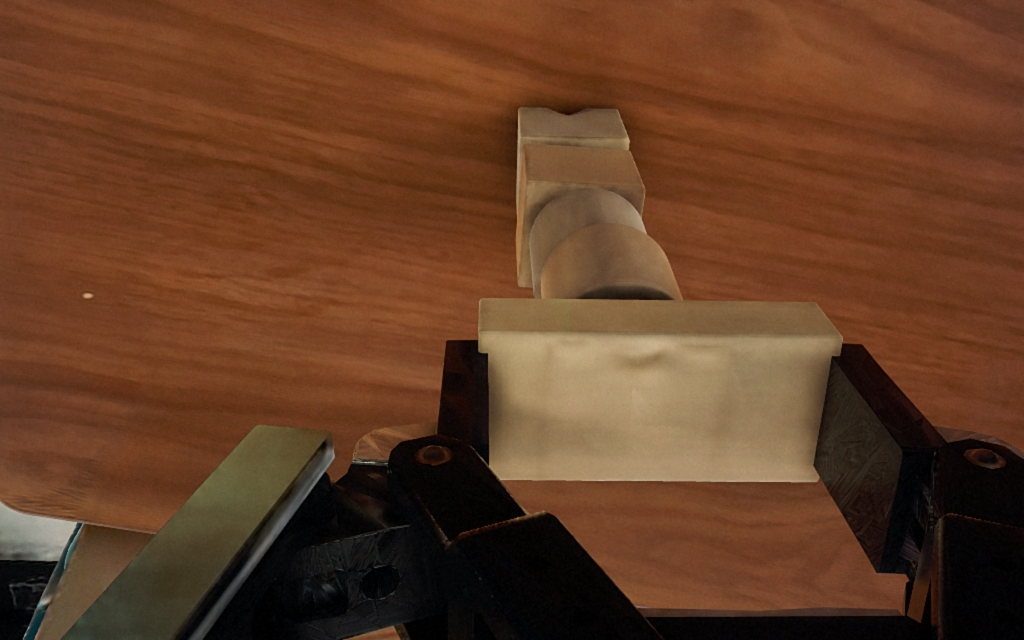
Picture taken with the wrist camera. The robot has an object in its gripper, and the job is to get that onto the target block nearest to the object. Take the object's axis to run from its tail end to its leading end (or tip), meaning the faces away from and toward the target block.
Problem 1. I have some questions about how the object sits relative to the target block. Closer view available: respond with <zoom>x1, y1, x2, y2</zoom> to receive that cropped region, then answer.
<zoom>360, 150, 840, 630</zoom>
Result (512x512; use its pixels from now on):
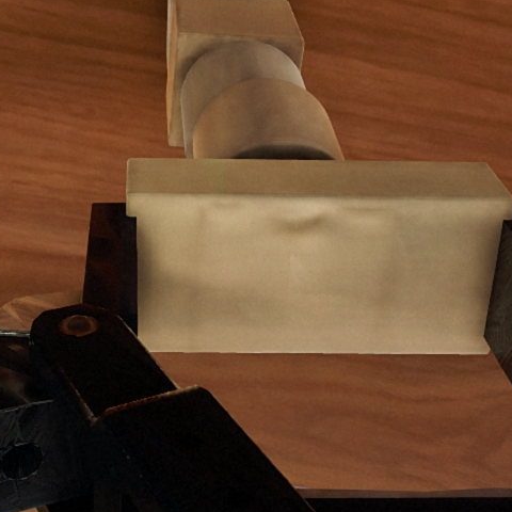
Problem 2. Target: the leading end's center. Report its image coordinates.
(301, 235)
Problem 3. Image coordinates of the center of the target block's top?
(278, 214)
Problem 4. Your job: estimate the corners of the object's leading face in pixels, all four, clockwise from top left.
(127, 156), (487, 160), (464, 308), (126, 305)
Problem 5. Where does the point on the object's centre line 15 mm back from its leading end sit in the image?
(314, 277)
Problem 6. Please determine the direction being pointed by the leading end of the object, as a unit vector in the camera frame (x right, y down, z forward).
[-0.02, -0.40, 0.92]
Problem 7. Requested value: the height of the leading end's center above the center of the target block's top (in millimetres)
8.3 mm
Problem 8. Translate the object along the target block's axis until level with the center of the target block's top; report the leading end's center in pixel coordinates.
(295, 211)
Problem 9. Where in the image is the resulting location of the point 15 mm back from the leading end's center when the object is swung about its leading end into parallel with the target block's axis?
(314, 283)
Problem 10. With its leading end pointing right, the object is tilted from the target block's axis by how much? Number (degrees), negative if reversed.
-1.2
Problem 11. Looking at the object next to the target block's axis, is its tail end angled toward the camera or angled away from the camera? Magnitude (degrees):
toward, 4.4°
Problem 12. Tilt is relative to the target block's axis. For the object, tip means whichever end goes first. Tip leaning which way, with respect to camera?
Away from the camera.
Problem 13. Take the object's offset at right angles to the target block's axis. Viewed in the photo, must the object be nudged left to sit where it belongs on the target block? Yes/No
Yes
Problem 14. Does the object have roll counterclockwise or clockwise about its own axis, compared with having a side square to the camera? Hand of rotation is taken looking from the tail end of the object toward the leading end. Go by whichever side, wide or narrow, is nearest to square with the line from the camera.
clockwise
